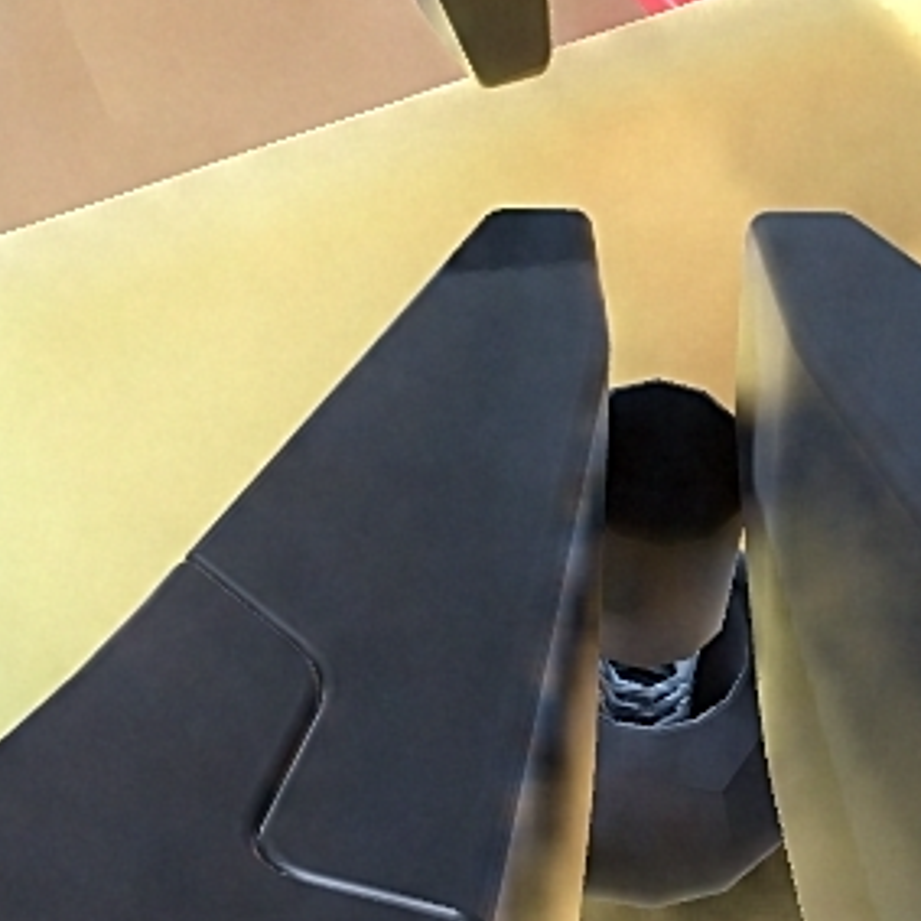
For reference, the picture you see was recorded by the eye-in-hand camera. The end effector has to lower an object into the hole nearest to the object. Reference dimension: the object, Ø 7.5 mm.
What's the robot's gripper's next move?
Tilt the object's upper end 4° away from the camera, pivoting on its lower end. Then push it straight in.
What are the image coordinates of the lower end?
(642, 591)
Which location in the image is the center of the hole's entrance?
(648, 631)
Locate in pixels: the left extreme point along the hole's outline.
(548, 621)
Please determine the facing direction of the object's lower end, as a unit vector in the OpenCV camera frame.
[0.01, 0.61, 0.79]
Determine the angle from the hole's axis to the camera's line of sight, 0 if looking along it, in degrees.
29°
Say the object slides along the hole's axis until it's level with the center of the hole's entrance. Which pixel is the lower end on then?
(638, 638)
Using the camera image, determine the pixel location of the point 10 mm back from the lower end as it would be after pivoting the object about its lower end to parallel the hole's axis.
(651, 471)
